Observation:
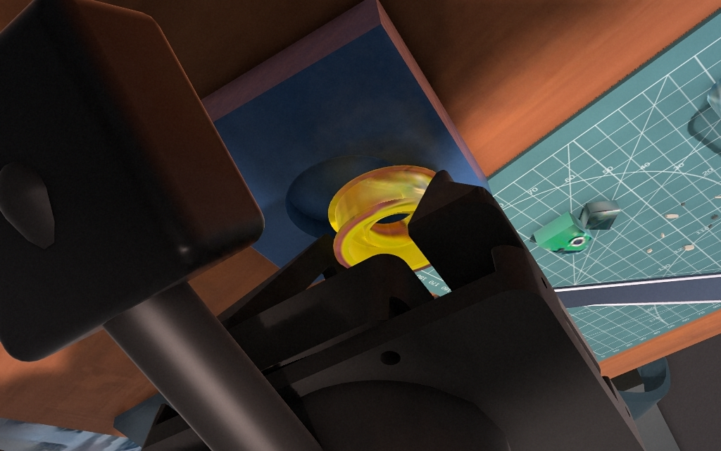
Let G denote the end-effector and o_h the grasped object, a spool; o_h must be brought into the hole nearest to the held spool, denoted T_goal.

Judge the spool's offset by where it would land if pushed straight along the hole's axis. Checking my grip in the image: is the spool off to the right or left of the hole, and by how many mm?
Right, 15 mm

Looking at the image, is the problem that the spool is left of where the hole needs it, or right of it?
It's right of it.

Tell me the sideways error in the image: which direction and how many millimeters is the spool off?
Right, 15 mm

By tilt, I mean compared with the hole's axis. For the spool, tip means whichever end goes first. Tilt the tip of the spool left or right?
Right

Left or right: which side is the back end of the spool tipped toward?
Right

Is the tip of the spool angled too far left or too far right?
Too far left

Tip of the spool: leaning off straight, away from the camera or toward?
Toward

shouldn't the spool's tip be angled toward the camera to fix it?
no
